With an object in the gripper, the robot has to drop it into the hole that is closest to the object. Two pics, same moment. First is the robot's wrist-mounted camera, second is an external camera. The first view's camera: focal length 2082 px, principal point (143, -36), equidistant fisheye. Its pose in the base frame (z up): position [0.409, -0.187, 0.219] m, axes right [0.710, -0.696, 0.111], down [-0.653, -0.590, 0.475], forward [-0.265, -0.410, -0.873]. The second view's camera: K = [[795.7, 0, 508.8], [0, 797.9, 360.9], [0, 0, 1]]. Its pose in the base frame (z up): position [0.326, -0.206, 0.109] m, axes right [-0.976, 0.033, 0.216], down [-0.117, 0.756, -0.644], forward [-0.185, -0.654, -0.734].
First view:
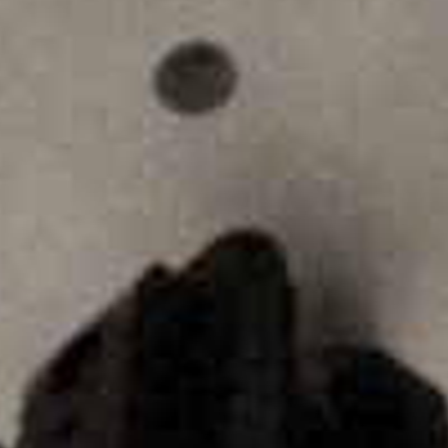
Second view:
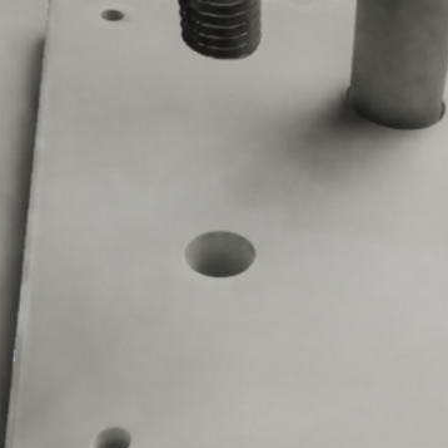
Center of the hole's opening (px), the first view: (195, 79)
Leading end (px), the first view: (242, 263)
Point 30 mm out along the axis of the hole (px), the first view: (237, 244)
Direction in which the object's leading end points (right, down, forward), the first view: [0.00, -0.41, 0.91]
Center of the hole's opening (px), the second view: (220, 253)
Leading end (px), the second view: (222, 39)
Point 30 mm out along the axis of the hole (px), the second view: (205, 44)
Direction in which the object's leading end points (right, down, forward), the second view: [-0.24, 0.54, 0.80]
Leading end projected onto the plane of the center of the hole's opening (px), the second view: (232, 244)
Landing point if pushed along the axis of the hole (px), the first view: (200, 97)

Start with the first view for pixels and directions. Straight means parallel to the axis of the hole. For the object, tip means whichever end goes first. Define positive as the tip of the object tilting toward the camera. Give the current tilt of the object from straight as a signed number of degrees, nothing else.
-5

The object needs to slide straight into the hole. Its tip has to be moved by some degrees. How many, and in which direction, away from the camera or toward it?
5 degrees, toward the camera.

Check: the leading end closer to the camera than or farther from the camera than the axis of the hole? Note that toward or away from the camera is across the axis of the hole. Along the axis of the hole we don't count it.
Farther

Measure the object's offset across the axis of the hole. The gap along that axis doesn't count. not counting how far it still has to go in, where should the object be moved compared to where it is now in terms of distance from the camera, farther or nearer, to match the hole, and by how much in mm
nearer, 2.4 mm

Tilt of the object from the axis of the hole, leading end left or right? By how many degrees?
5° right
